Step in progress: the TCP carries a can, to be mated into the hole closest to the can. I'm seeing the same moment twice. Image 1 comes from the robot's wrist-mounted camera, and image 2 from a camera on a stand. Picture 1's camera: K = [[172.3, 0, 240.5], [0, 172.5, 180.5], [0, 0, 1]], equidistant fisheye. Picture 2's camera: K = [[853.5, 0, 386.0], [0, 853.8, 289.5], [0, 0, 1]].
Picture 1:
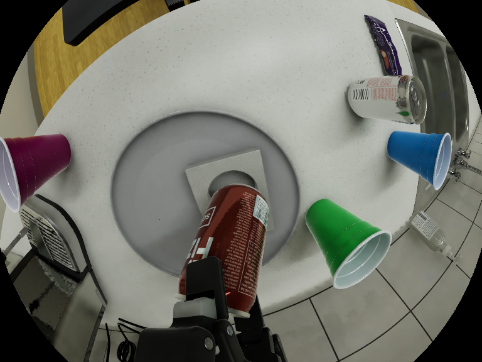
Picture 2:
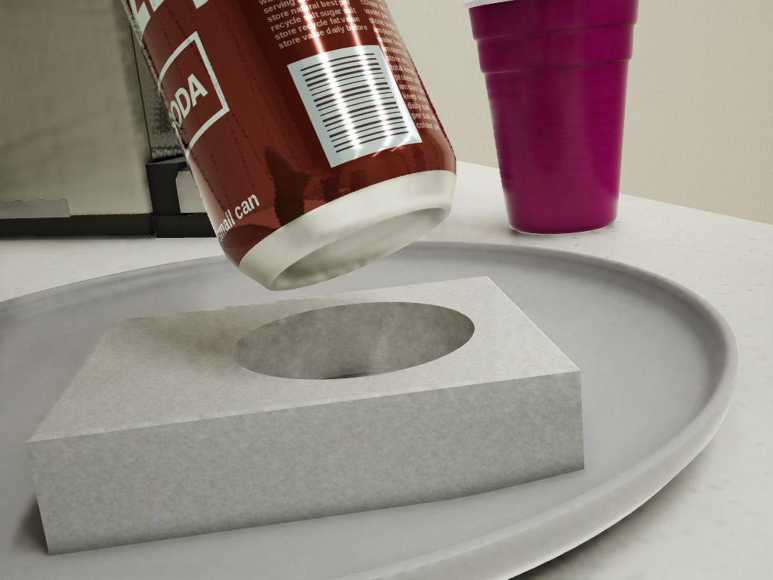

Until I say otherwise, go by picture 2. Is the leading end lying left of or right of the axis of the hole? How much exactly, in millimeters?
3.5 mm right
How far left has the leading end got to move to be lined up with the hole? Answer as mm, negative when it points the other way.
3.5
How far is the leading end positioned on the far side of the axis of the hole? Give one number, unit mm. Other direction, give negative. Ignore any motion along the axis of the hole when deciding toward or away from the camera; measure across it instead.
-7.3
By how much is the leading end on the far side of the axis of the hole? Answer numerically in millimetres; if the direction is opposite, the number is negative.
-7.3
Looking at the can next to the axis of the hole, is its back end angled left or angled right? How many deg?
17 degrees left
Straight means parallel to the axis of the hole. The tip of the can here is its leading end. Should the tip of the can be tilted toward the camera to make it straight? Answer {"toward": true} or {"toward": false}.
{"toward": false}
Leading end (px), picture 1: [241, 199]
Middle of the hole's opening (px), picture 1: [233, 195]
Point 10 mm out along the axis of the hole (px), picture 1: [234, 199]
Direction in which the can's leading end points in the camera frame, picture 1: [0.20, -0.66, 0.73]
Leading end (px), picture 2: [360, 250]
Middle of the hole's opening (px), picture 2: [353, 335]
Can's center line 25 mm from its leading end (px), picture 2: [316, 151]
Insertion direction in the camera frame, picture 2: [0.09, 0.96, 0.25]
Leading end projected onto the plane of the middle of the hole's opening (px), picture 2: [369, 343]
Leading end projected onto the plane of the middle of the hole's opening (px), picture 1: [239, 190]
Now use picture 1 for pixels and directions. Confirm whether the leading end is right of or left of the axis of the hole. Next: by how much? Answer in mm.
7.4 mm right
